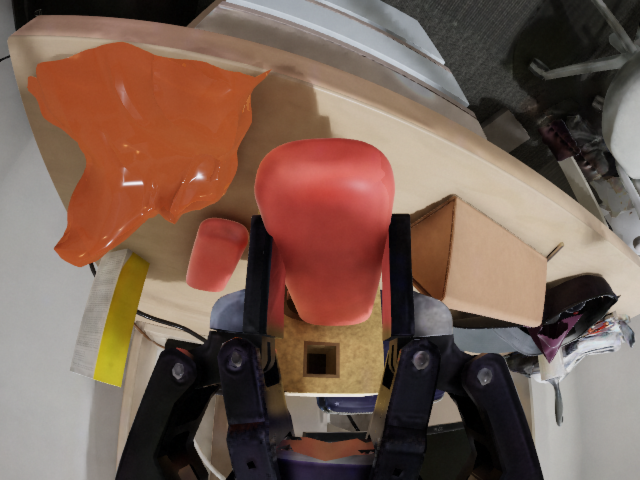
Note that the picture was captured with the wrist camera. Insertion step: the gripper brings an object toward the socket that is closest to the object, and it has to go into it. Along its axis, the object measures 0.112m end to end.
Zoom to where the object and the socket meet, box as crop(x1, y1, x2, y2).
crop(220, 130, 530, 440)
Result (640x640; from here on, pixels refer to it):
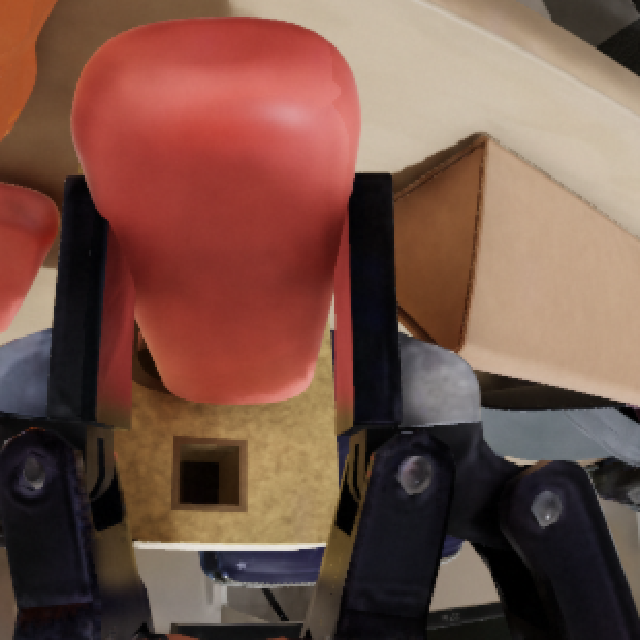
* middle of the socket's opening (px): x=212, y=350
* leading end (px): x=237, y=364
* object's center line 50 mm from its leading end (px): x=230, y=281
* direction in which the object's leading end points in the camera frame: [0.07, 0.52, 0.85]
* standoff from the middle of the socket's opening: 7 mm
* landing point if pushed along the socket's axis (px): x=231, y=372
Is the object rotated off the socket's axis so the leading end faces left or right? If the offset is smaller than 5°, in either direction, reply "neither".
right
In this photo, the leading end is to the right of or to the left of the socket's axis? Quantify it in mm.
right, 5 mm
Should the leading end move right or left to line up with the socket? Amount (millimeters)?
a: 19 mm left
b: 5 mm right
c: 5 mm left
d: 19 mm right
c
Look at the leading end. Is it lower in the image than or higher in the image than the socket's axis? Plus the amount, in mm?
lower, 6 mm
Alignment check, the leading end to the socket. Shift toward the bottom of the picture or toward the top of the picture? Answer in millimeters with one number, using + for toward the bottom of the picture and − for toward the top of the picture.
-6
